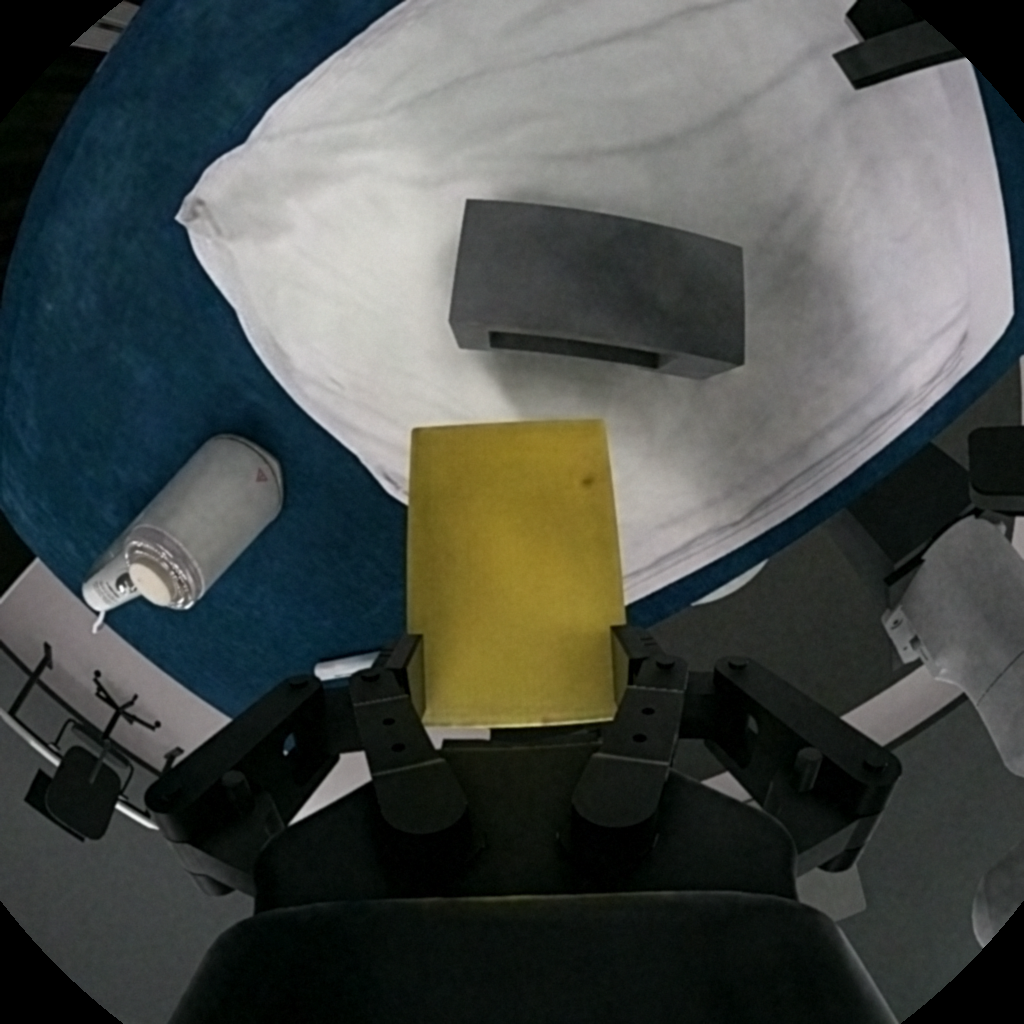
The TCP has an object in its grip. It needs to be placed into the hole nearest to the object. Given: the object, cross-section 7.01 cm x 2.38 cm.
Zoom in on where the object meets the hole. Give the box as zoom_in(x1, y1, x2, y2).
zoom_in(310, 190, 860, 740)
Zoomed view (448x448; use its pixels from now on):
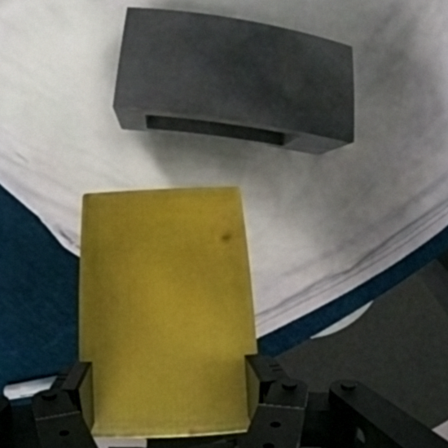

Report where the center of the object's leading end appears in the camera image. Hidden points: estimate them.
(161, 199)

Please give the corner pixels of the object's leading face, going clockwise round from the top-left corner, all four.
(82, 192), (240, 185), (232, 207), (92, 214)

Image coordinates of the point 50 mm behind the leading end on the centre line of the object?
(166, 306)

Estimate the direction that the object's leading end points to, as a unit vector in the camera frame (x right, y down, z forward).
[-0.04, -0.96, 0.28]

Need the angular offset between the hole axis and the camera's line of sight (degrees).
75 deg

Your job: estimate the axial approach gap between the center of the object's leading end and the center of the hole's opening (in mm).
36.6 mm

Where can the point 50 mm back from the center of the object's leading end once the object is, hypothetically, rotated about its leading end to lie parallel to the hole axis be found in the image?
(151, 304)

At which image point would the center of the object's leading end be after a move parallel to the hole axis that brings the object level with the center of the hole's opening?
(169, 124)

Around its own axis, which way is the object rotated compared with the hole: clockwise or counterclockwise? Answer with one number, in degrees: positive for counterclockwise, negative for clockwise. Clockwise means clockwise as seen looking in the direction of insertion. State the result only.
3

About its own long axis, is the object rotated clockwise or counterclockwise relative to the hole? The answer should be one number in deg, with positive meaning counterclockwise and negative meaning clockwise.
3

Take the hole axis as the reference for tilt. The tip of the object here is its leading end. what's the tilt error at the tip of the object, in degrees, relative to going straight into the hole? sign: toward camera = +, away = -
-23°

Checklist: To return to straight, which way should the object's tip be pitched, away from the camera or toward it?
The tip should be pitched 23° toward the camera.

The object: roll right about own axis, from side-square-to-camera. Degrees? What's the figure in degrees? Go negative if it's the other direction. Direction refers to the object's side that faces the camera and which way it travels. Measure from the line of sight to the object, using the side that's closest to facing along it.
0

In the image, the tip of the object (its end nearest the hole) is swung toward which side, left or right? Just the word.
left

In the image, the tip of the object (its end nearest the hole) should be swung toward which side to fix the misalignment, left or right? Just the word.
right
